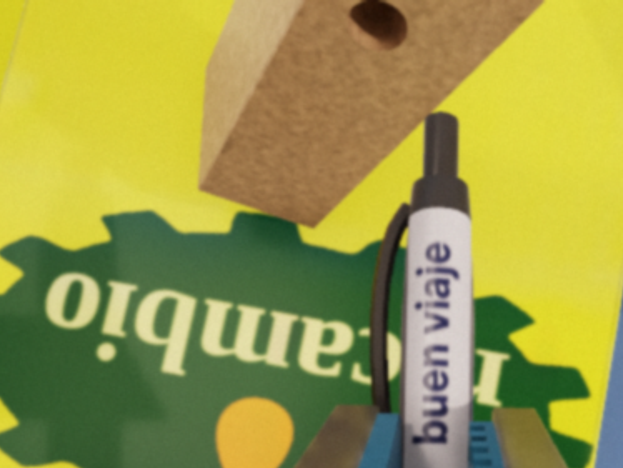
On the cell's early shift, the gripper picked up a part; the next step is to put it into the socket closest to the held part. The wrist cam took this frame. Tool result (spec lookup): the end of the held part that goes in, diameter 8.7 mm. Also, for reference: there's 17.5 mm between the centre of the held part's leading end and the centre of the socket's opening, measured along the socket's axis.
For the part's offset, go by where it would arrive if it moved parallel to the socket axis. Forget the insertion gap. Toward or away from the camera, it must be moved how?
Away from the camera
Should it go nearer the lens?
No
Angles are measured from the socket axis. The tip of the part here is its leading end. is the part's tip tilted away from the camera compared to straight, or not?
no
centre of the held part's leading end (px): (441, 122)
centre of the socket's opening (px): (377, 26)
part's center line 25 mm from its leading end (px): (438, 290)
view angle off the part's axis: 57 degrees
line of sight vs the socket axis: 48 degrees
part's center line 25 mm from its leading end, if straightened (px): (437, 286)
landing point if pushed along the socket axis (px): (444, 13)
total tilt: 3 degrees
